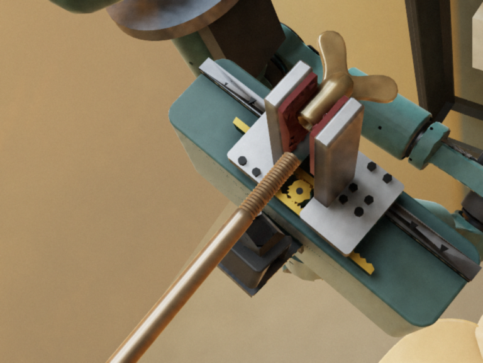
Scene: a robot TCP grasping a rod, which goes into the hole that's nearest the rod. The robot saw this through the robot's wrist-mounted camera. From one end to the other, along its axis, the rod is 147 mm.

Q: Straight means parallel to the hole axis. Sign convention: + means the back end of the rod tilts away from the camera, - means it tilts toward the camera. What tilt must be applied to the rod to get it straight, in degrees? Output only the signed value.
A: +12
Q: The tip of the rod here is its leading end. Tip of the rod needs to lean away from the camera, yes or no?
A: No
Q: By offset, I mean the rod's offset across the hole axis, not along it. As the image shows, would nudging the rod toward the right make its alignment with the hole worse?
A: Yes
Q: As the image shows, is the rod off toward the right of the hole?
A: Yes
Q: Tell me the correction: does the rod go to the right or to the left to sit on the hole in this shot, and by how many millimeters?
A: To the left, 4.3 millimeters
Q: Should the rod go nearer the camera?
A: Yes
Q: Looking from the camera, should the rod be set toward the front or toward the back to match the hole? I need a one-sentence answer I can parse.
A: It should be set toward the front.
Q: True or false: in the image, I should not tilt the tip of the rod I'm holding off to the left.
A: True
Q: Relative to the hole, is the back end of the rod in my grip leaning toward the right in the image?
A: Yes
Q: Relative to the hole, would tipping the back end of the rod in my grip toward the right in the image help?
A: No
